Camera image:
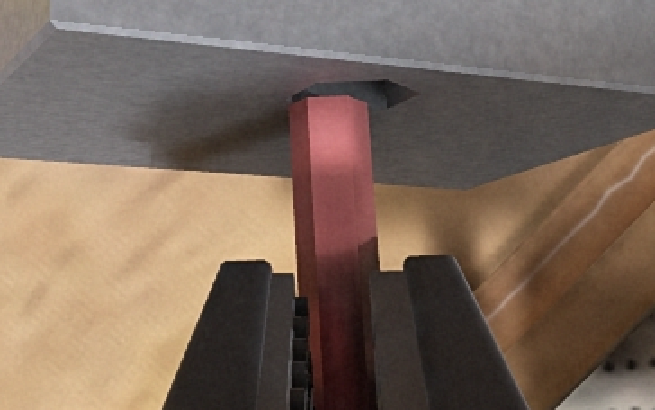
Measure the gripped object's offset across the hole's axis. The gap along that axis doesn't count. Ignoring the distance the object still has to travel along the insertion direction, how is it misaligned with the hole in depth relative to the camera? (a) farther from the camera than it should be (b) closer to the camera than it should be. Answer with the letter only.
a
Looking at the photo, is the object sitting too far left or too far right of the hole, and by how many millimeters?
Too far left, 2.5 mm
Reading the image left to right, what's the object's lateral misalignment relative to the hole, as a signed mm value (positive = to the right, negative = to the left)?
-2.5 mm
